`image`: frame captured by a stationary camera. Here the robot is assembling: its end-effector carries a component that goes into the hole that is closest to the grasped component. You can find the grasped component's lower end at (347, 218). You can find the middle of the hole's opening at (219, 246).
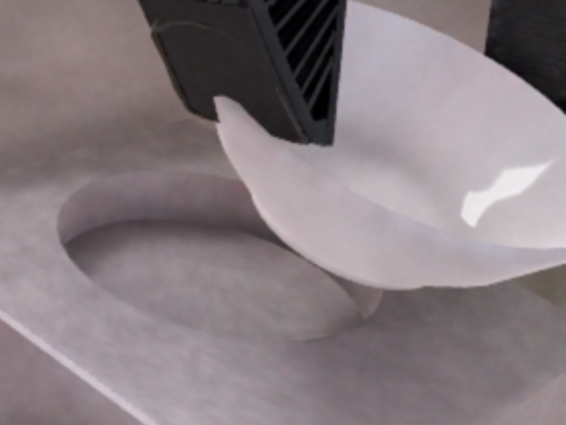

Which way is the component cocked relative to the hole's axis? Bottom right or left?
left

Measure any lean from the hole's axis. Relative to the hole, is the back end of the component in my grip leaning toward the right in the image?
Yes

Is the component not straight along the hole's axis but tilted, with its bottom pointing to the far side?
yes

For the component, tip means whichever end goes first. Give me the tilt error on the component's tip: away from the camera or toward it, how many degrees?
Away from the camera, 6°
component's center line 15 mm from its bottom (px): (386, 149)
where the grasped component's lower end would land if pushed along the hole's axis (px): (334, 263)
